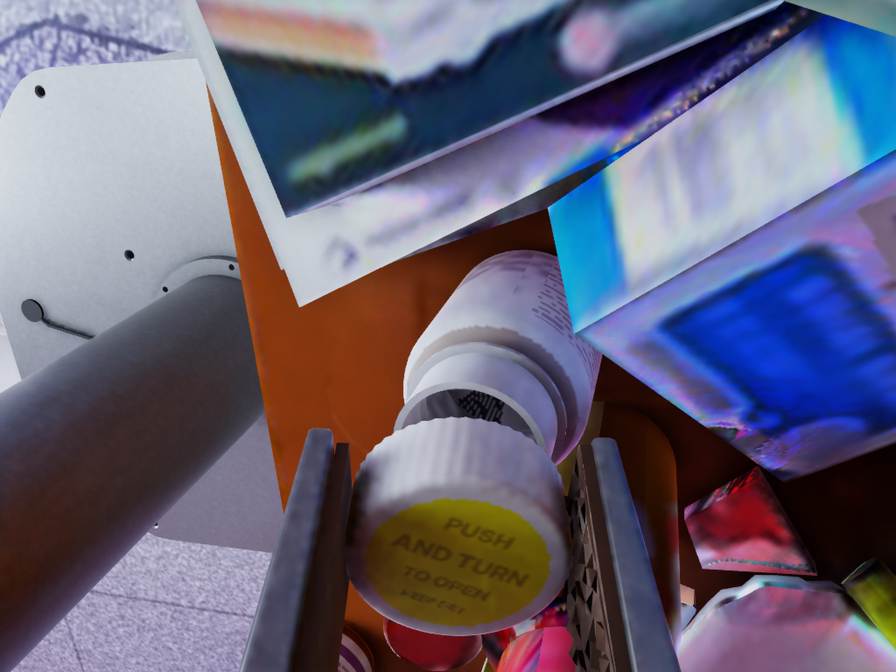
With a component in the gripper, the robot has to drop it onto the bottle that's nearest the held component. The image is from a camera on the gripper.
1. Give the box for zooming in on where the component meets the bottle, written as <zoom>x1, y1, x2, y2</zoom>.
<zoom>290, 262, 700, 672</zoom>
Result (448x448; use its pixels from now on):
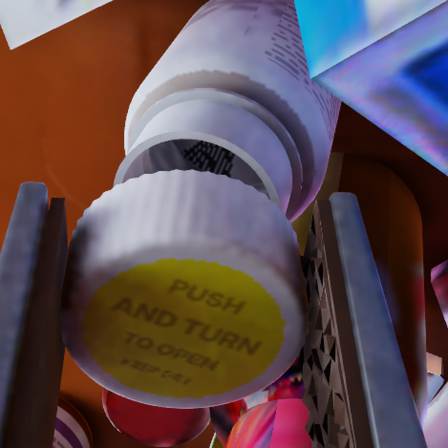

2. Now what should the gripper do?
Tilt the component's rear end 16° to the left and 3° nearer to the camera, pivoting on its leading end. Move the component 1.9 mm to the left. Then push it straight on.

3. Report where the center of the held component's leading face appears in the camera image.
[184, 260]

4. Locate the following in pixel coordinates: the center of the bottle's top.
[195, 208]

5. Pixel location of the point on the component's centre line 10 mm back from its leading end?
[183, 307]

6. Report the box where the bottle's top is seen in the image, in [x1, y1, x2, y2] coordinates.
[113, 130, 281, 281]

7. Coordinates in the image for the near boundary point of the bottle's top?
[225, 139]

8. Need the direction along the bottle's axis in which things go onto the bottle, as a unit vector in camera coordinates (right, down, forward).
[0.26, -0.40, 0.88]

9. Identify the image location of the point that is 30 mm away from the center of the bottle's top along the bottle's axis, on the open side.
[145, 316]

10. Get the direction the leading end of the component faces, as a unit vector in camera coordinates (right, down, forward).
[0.02, -0.53, 0.85]

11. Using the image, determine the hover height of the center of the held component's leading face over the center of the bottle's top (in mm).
14.7

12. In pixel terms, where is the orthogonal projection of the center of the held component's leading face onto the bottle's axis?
[173, 256]

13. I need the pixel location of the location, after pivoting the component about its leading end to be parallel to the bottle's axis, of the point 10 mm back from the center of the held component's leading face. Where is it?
[167, 298]
